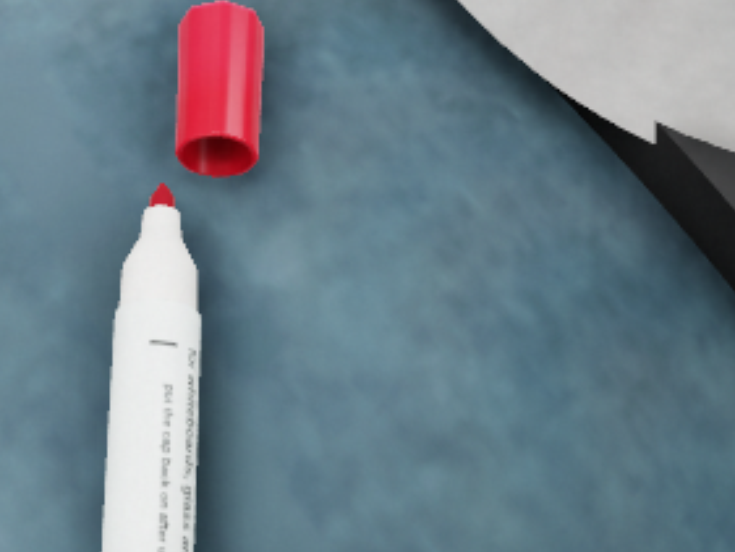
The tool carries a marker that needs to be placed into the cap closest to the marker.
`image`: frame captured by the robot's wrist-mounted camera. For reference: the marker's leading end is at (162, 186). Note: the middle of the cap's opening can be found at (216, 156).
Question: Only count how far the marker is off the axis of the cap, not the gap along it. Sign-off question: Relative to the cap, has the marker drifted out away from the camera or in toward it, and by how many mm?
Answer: In toward the camera, 2.2 mm

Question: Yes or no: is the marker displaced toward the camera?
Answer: Yes

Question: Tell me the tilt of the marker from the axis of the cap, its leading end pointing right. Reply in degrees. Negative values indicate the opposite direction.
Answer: -1.4

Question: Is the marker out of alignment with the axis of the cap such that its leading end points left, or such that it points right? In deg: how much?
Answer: Left, 1.4°

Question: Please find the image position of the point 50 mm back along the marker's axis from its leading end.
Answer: (152, 450)

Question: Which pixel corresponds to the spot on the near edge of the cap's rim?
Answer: (218, 136)

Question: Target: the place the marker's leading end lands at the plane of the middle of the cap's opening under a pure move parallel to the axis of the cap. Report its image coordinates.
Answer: (165, 147)
